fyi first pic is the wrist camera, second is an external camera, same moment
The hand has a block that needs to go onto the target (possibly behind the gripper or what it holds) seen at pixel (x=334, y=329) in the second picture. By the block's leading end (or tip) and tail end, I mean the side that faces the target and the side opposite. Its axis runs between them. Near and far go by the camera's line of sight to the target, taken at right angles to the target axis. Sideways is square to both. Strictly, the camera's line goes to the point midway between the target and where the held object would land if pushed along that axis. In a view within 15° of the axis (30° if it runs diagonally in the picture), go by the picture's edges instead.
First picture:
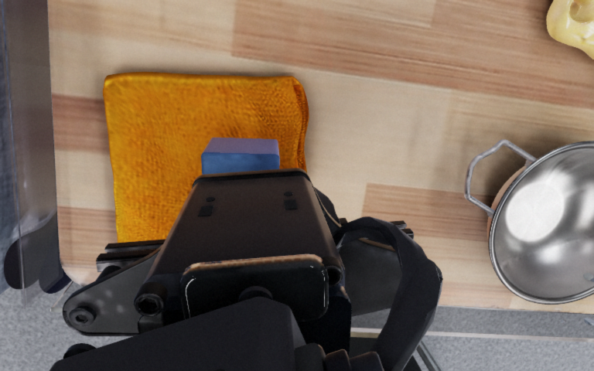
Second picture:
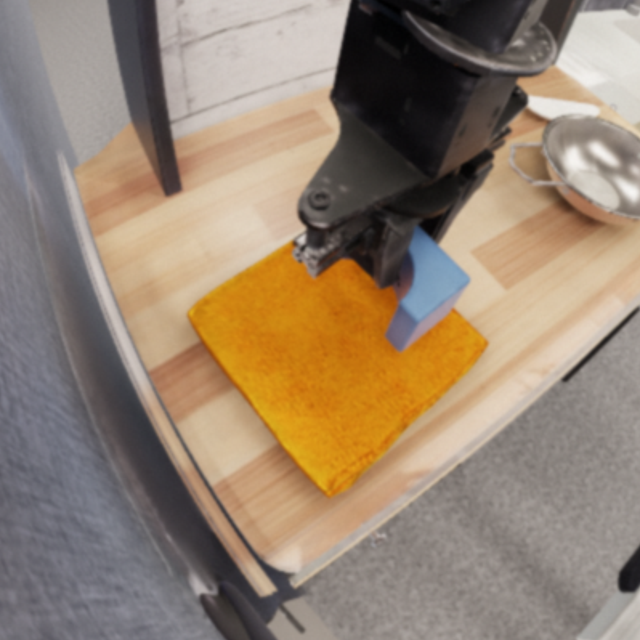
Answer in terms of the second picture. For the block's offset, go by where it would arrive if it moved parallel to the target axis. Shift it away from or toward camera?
Toward
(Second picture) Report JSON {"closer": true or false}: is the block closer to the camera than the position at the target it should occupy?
{"closer": false}
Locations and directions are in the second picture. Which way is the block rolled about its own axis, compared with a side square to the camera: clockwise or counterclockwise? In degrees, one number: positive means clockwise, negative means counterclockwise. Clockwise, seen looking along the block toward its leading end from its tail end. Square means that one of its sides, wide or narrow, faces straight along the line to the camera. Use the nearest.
35
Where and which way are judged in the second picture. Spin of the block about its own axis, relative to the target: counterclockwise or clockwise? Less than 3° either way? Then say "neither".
neither
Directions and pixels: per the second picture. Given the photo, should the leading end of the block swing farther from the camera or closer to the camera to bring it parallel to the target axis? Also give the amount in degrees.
Closer, 3°
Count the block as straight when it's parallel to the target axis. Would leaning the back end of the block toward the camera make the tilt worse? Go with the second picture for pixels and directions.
Yes
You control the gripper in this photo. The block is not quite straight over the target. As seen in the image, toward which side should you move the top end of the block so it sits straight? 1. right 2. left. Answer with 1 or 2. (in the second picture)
2
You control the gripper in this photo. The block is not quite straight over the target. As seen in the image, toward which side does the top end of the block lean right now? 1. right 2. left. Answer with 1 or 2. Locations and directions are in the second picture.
1
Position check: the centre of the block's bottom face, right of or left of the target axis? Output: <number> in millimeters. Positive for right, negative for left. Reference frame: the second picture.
16.6
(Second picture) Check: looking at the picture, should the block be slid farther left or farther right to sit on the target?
Farther left
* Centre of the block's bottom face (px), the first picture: [244, 198]
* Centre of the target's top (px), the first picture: [208, 180]
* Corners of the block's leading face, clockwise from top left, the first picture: [210, 136], [278, 138], [274, 252], [214, 253]
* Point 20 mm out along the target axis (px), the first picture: [202, 190]
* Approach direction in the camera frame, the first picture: [-0.10, -0.25, 0.96]
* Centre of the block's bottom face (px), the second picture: [377, 282]
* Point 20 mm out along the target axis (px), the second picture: [335, 306]
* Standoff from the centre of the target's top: 22.6 mm
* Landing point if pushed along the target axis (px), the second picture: [373, 310]
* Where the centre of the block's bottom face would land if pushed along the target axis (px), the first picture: [246, 186]
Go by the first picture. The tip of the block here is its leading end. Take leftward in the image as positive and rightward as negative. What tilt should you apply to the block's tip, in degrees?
-2°
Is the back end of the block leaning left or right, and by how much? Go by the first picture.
Right, 2°
